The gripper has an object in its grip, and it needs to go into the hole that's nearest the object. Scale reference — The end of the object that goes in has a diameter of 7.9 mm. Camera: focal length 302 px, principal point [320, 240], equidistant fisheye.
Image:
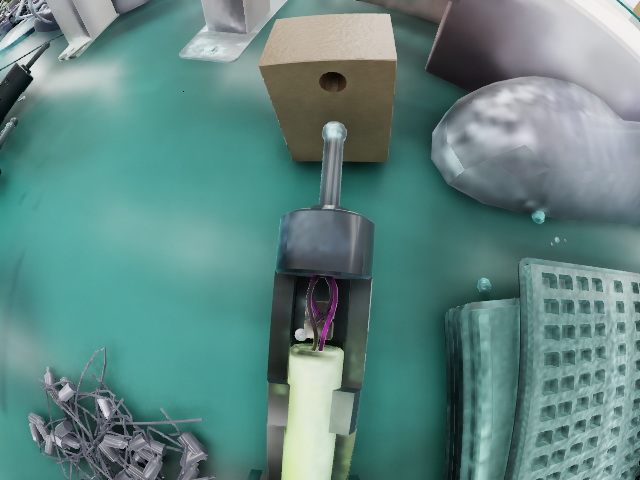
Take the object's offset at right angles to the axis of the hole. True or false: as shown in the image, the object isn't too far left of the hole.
True
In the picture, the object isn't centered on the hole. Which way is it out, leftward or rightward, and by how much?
Rightward, 2 mm
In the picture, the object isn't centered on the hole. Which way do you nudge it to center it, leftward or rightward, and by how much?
Leftward, 2 mm
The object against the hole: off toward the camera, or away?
away
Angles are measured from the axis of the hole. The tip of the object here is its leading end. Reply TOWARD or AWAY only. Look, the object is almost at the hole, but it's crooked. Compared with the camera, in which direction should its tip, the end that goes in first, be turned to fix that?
AWAY
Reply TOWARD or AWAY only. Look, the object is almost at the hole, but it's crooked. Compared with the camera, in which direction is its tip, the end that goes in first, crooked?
TOWARD
